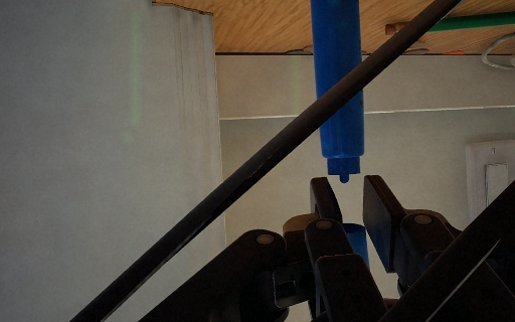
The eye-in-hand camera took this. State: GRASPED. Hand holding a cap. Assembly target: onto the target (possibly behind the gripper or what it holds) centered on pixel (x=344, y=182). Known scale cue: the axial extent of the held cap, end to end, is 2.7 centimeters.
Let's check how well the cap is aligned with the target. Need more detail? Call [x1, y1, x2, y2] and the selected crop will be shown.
[300, 150, 410, 260]
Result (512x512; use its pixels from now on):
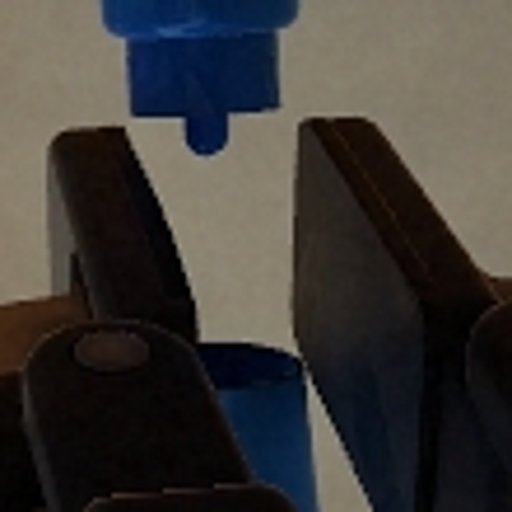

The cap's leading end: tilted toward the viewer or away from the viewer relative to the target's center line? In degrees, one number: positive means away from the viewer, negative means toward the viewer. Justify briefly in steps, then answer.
Leading end at (218, 362)
10 mm back along its center line: (222, 475)
If it were straight, that would be at (225, 478)
The difference has a component of 2.7 px away from the viewer
At about 2.93 px/mm, that's 2.7 / 2.93 = 0.9 mm
Its rear end leans asin(0.9 / 10) = 5° that way, so its leading end points toward the viewer
Final answer: -5

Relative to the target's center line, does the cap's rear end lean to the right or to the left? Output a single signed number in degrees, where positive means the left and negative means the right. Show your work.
Leading end at (218, 362)
10 mm back along its center line: (222, 475)
If it were straight, that would be at (225, 478)
The difference has a component of 3.1 px to the left
At about 11.74 px/mm, that's 3.1 / 11.74 = 0.3 mm
Its rear end leans asin(0.3 / 10) = 2° that way, so its leading end points to the right
Final answer: 2

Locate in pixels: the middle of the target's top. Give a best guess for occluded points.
(207, 153)

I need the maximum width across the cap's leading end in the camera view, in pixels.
171 px

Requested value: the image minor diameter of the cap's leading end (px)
48 px

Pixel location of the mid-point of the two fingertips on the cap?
(205, 230)

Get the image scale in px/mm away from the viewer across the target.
1.1

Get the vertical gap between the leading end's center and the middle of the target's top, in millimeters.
18.8 mm

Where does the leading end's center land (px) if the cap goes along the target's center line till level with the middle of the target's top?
(206, 144)

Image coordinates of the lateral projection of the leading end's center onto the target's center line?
(220, 382)

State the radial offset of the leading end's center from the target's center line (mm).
8.2 mm
